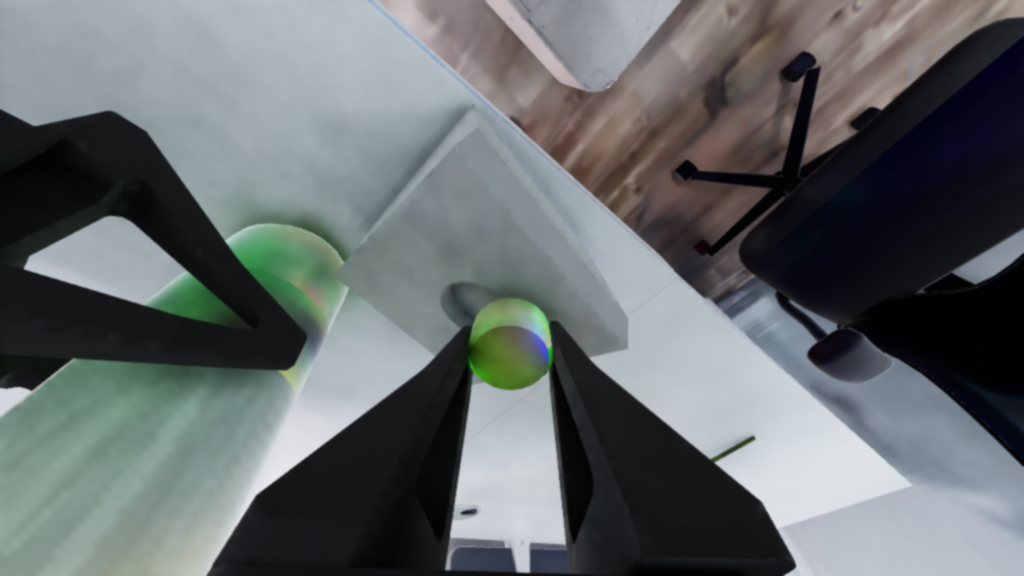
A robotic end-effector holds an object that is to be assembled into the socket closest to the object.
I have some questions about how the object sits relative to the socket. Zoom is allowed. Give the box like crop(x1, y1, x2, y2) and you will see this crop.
crop(400, 210, 660, 470)
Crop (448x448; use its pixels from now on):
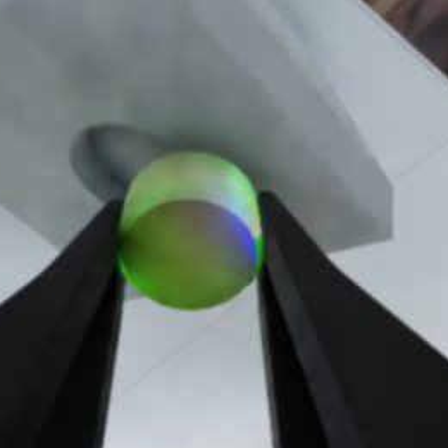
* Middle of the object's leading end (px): x=191, y=211
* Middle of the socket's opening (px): x=132, y=175
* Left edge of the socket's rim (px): x=69, y=147
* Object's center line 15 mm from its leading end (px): x=189, y=251
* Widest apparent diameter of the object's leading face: 133 px
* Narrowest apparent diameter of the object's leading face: 113 px
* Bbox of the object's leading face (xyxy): [125, 151, 258, 265]
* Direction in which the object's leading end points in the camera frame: [0.02, -0.40, 0.91]
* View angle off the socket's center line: 52°
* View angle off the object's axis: 32°
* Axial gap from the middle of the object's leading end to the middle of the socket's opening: 9.5 mm
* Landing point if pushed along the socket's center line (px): x=202, y=181
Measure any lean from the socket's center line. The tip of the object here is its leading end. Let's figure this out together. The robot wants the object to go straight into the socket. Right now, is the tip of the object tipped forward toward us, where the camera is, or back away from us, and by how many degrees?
Back away from us, 23 degrees.
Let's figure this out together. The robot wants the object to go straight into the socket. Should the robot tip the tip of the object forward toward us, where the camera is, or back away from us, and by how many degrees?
Forward toward us, 23 degrees.
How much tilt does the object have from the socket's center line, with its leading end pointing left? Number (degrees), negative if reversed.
7
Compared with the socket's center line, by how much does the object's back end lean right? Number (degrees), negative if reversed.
7
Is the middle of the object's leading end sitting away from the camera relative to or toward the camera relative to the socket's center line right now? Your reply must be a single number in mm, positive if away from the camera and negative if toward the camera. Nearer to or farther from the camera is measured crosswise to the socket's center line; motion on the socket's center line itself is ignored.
-8.6
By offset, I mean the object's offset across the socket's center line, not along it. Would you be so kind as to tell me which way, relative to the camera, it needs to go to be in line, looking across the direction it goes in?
Away from the camera
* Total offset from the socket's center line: 18.6 mm
